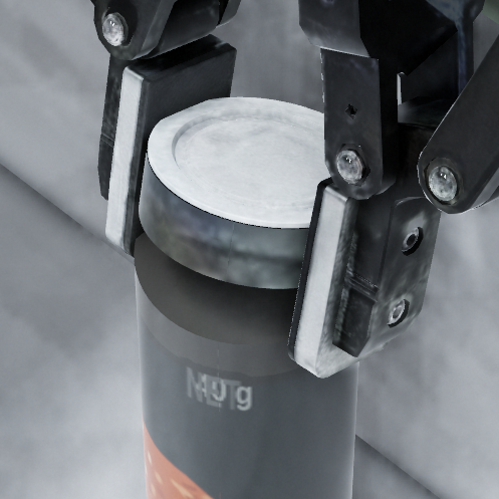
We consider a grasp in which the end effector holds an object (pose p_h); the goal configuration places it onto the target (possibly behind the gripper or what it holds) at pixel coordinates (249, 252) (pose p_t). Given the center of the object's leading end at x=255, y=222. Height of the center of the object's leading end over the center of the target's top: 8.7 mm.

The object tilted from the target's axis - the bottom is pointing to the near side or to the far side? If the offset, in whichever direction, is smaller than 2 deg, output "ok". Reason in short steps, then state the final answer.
Bottom at x=255, y=222
10 mm back along its center line: x=263, y=172
If it were straight, that would be at x=255, y=184
The difference has a component of 14.2 px to the far side
At about 4.54 px/mm, that's 14.2 / 4.54 = 3.1 mm
Its rear end leans asin(3.1 / 10) = 18° that way, so its bottom points to the near side
Answer: near side
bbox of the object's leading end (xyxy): [139, 159, 371, 288]
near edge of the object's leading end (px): x=260, y=288
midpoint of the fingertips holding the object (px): x=245, y=302
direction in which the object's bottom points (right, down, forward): [-0.13, 0.81, 0.57]
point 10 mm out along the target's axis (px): x=249, y=216
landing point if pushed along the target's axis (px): x=255, y=253
